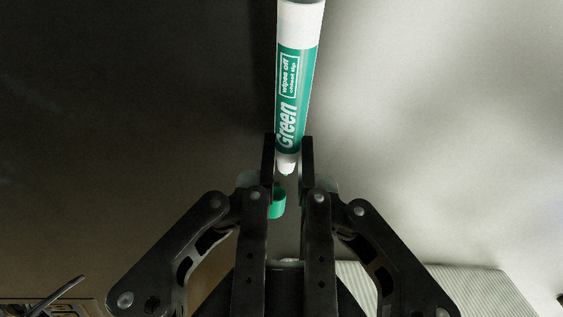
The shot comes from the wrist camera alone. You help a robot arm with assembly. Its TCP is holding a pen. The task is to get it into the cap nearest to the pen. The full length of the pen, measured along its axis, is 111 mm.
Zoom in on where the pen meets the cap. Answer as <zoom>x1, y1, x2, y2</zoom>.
<zoom>240, 110, 350, 220</zoom>
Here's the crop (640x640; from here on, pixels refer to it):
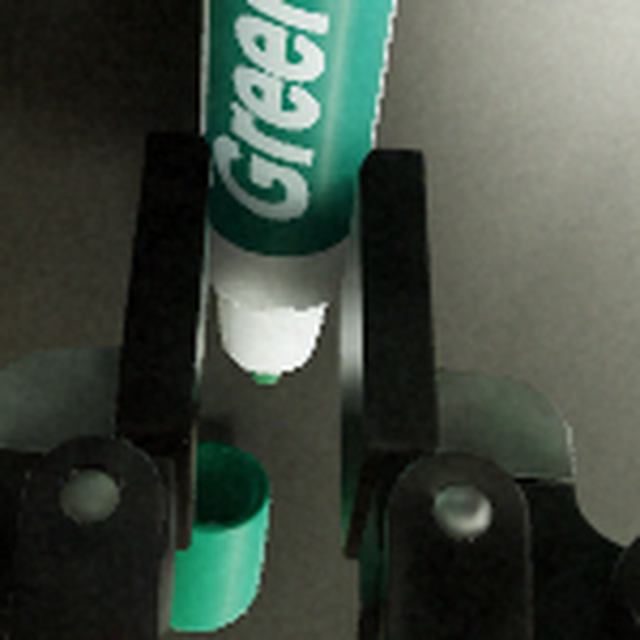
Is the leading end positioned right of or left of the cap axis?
right
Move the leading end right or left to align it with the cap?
left
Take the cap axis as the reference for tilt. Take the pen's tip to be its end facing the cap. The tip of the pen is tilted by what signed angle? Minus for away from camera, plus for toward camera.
-4°
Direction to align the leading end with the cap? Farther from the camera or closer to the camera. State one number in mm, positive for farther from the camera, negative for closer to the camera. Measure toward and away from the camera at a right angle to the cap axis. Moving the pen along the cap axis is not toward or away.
3.2
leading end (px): (264, 375)
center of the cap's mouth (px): (210, 485)
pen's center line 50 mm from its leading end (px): (293, 55)
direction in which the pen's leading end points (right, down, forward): [-0.05, 0.67, 0.74]
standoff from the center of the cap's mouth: 26.7 mm
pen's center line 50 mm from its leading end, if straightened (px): (301, 36)
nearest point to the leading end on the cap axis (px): (220, 351)
